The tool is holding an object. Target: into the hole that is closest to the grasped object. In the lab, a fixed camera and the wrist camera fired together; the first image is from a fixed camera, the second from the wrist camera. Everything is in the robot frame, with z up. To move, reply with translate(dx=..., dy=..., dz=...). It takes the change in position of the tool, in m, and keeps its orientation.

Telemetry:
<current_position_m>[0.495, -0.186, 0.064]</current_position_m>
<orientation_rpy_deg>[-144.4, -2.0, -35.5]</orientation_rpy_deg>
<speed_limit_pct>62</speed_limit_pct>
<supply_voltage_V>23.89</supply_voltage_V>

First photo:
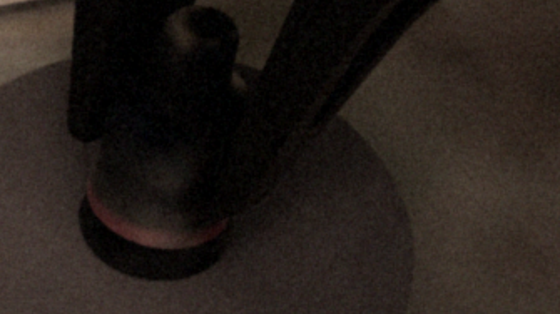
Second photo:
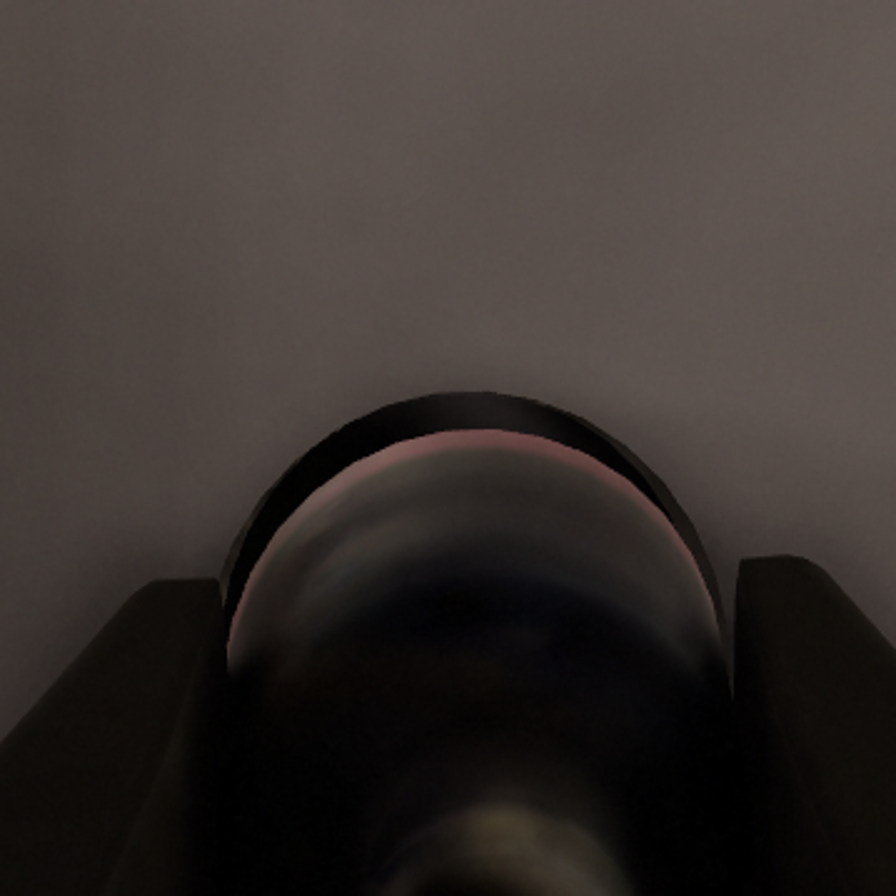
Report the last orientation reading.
[-144.4, -2.0, -35.5]
